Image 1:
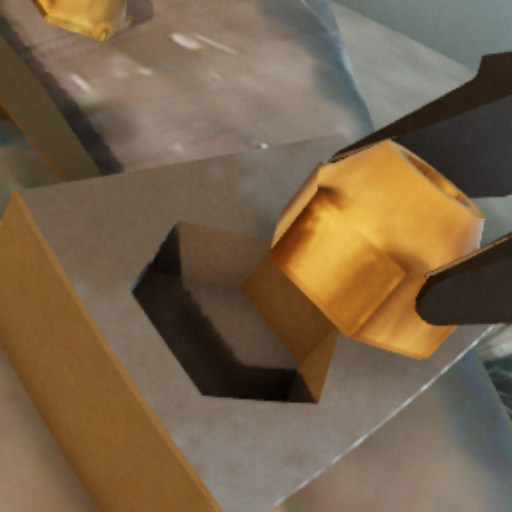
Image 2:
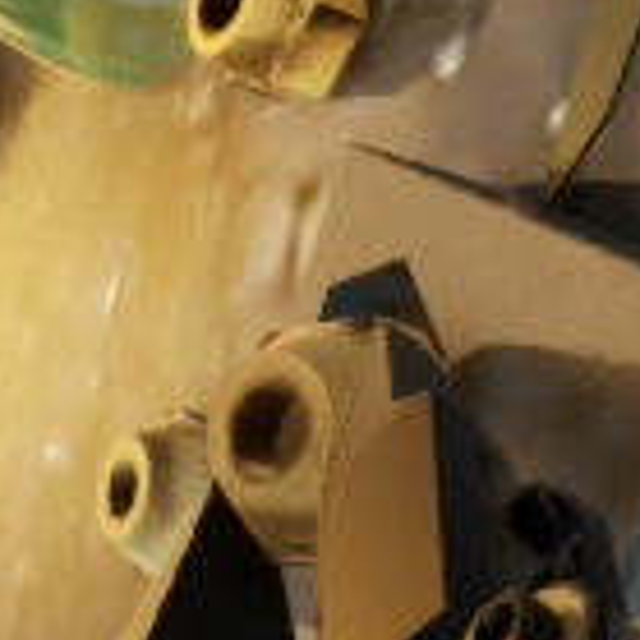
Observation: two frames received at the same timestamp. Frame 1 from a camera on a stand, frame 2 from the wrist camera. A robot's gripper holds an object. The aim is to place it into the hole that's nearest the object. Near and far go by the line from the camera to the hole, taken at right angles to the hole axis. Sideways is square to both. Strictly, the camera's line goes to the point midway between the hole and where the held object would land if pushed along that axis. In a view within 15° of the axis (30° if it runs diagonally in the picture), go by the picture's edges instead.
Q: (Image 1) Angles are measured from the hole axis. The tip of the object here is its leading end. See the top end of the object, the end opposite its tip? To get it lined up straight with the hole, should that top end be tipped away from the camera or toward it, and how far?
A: Toward the camera, 18 degrees.
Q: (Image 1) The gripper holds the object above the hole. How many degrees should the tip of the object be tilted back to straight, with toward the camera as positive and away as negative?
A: -18°
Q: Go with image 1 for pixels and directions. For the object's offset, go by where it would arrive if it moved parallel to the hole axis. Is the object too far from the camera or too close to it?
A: Too far from the camera, by 11 mm.
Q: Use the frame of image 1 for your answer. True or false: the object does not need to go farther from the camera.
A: True
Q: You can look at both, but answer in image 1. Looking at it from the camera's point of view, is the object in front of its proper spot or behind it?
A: behind
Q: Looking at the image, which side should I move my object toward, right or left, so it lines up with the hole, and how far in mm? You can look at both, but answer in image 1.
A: Left, 8 mm
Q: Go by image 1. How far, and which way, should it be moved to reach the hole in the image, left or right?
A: 8 mm left
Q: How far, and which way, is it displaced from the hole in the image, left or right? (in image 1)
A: 8 mm right
